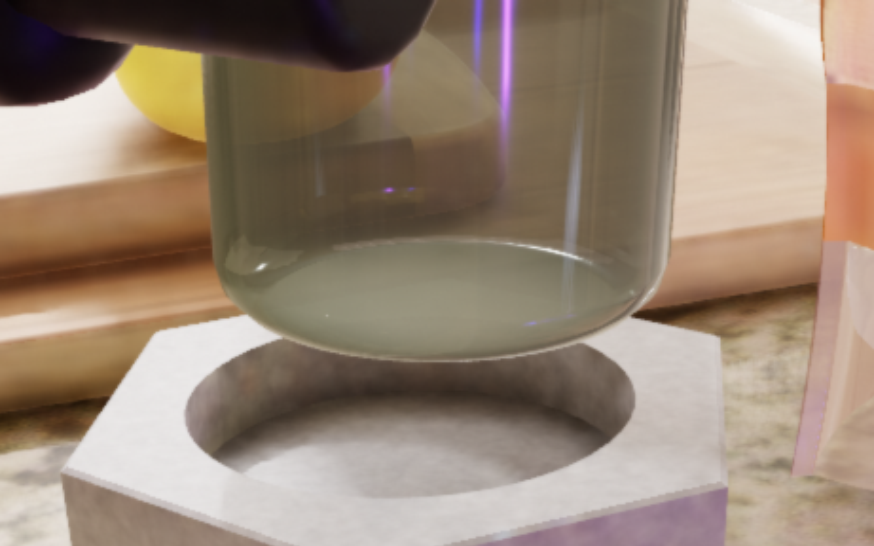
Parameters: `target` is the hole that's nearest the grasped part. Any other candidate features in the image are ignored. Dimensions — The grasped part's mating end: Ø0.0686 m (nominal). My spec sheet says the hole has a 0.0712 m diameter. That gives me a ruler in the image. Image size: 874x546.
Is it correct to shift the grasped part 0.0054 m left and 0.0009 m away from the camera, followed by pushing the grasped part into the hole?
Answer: Yes. It's already straight, so go ahead.

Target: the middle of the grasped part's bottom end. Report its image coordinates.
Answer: x=439, y=296

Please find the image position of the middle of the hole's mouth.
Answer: x=408, y=397

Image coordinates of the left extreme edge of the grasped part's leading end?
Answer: x=239, y=299

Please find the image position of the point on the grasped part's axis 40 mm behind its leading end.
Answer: x=440, y=27

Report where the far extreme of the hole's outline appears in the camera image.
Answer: x=407, y=317

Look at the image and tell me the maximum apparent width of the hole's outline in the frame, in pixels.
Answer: 451 px

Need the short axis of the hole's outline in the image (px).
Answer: 180 px

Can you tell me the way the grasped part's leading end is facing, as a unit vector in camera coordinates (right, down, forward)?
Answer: [0.03, 0.87, 0.48]

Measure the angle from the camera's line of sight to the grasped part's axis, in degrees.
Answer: 71°

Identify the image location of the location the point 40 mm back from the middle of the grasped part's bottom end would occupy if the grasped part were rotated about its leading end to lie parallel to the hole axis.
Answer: x=432, y=28

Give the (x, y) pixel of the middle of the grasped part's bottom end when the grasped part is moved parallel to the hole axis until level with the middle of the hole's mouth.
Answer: x=442, y=398
